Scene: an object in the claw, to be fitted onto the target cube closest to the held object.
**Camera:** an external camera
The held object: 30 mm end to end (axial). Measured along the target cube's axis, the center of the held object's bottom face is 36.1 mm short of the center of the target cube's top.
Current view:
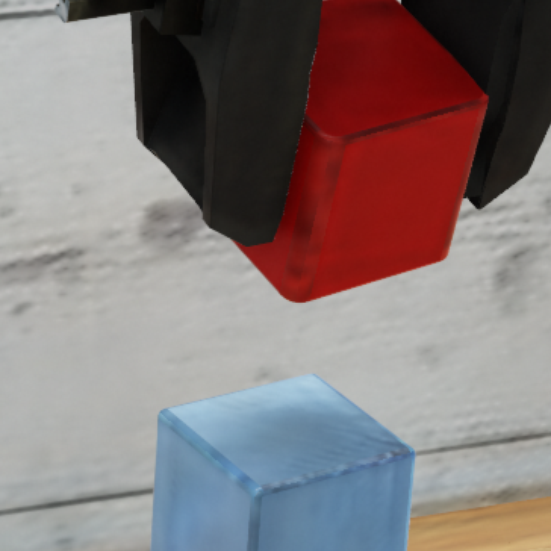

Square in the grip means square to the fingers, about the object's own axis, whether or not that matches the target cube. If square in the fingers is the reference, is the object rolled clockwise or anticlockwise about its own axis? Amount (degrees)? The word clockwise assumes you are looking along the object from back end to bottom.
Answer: 6° anticlockwise

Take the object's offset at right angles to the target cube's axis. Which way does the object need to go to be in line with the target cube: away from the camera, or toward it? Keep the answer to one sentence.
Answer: It needs to go away from the camera.

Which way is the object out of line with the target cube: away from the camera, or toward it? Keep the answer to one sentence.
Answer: It is out of line toward the camera.
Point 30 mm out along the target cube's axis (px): (300, 248)

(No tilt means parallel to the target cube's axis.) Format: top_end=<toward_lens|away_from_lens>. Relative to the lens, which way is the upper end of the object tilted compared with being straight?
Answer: top_end=toward_lens
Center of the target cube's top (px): (286, 428)
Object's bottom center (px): (318, 224)

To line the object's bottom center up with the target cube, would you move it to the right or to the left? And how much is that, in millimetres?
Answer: 2 mm left

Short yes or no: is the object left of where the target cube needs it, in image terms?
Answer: No
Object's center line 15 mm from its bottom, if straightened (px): (325, 129)
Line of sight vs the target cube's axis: 62°
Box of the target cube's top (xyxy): [154, 368, 420, 491]
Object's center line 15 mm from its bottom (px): (337, 143)

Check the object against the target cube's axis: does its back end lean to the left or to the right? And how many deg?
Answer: 7° right

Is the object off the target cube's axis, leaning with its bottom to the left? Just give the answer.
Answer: Yes
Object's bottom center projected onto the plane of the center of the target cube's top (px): (302, 442)

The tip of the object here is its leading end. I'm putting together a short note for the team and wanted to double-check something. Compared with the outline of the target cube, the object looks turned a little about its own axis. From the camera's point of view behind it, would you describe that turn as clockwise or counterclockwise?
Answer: Counterclockwise

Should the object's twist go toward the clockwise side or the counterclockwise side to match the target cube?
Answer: clockwise
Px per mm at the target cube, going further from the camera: 3.1
